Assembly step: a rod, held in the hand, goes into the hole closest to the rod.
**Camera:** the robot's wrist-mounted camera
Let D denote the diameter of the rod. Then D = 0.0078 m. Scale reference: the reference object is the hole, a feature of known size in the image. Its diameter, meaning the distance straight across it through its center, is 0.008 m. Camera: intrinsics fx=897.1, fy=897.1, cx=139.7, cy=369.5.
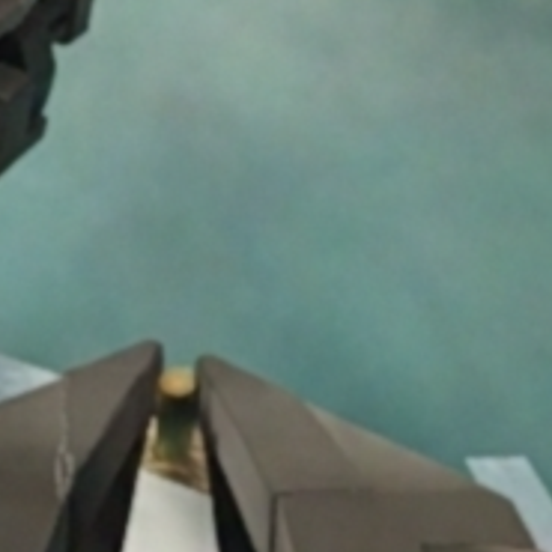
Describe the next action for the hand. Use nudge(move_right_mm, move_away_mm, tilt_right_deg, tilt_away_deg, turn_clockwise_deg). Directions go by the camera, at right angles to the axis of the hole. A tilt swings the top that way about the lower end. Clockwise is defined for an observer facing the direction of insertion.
nudge(-0.6, 3.3, 0, 11, 0)
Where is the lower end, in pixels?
(172, 450)
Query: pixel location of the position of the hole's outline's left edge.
(150, 447)
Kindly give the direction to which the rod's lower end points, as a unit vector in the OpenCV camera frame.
[-0.01, 0.57, 0.82]
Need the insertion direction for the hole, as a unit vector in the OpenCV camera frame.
[-0.02, 0.71, 0.70]
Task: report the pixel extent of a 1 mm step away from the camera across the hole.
3.7
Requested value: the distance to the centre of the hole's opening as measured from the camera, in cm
18.4 cm
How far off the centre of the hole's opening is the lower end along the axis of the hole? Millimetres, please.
3.4 mm
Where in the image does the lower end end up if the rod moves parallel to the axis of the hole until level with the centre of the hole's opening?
(172, 461)
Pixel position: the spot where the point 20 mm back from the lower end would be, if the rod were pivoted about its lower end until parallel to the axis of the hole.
(178, 379)
